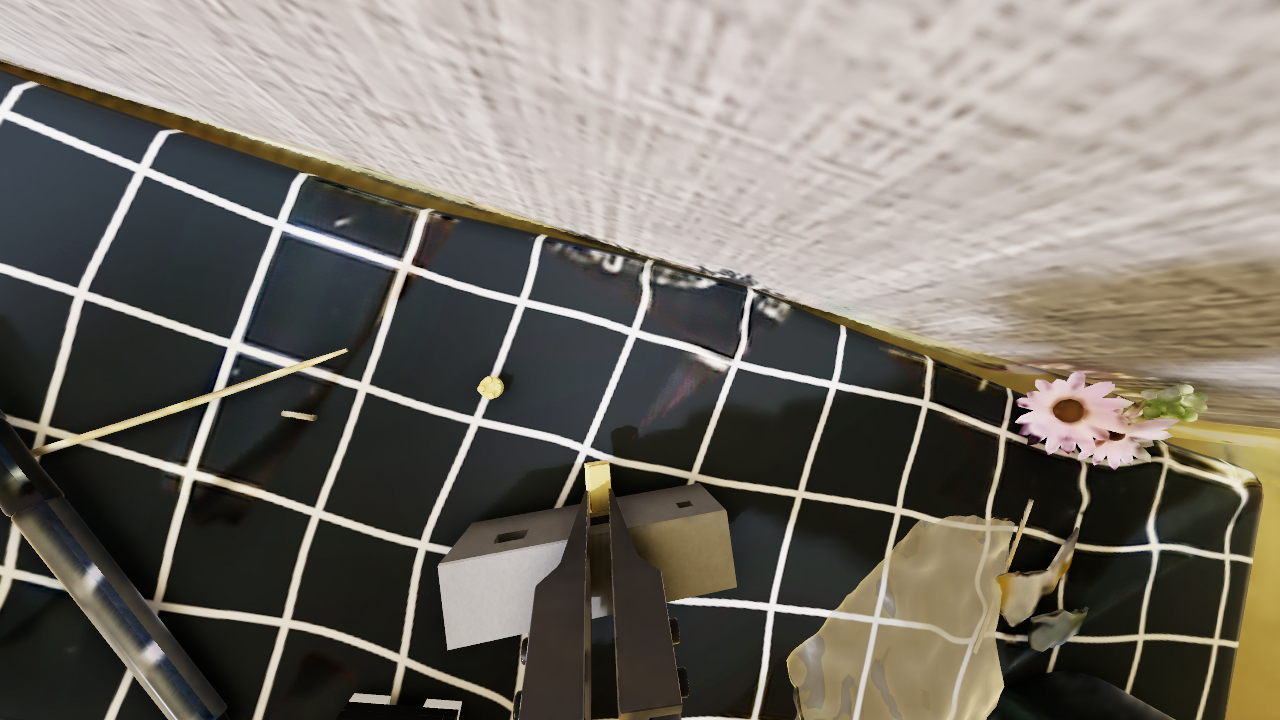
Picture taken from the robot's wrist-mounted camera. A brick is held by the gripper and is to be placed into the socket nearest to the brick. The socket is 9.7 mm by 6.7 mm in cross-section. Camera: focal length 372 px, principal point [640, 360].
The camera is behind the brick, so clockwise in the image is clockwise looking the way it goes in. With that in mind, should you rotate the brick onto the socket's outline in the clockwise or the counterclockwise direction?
Rotate it in the clockwise direction.

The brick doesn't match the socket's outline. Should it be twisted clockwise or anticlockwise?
clockwise

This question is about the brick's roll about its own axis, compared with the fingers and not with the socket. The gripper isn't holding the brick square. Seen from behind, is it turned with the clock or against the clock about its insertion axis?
It's turned against the clock.

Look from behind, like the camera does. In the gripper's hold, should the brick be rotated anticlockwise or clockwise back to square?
It should be rotated clockwise by 16 degrees.

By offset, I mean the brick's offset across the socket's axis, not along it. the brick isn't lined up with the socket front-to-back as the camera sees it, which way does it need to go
forward, toward the camera

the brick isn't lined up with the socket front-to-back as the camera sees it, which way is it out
back, away from the camera

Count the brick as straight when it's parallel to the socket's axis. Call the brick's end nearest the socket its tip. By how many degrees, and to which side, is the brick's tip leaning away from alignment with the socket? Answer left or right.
4 degrees, left
